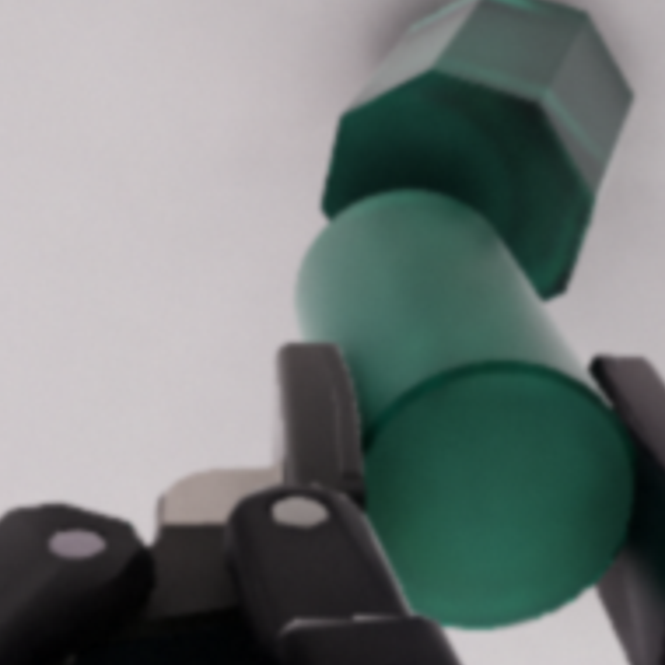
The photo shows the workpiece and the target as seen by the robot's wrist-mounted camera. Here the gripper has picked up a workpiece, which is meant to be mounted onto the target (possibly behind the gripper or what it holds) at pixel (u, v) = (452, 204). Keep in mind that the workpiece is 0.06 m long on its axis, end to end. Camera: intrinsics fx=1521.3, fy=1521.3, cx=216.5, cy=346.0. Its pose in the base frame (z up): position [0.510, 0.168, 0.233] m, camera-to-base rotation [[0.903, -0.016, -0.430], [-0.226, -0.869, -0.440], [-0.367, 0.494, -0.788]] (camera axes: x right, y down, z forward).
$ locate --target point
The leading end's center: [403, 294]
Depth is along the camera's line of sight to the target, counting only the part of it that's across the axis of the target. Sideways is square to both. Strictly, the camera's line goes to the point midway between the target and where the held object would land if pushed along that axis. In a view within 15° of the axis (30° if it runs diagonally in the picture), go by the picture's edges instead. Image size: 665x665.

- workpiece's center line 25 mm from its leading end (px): [432, 358]
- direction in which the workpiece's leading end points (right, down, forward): [-0.03, -0.34, 0.94]
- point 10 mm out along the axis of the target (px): [434, 235]
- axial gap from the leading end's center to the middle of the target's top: 18 mm
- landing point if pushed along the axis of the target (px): [437, 235]

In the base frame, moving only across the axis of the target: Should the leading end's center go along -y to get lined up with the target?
no

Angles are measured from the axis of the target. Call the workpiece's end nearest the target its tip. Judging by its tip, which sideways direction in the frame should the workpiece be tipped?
Right

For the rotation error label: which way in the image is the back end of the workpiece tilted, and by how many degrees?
Right, 16°

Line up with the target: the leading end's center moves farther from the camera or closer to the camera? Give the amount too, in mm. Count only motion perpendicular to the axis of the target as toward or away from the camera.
6 mm closer

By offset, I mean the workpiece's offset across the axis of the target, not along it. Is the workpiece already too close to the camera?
No

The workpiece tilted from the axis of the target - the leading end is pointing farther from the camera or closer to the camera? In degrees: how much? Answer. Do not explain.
21 degrees farther

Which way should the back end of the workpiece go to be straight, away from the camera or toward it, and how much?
Away from the camera, 21 degrees.

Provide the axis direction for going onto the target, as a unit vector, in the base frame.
[0.00, 0.00, -1.00]

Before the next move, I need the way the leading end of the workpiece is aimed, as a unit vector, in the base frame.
[-0.42, -0.11, -0.90]

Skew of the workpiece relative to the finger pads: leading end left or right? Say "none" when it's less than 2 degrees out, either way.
none
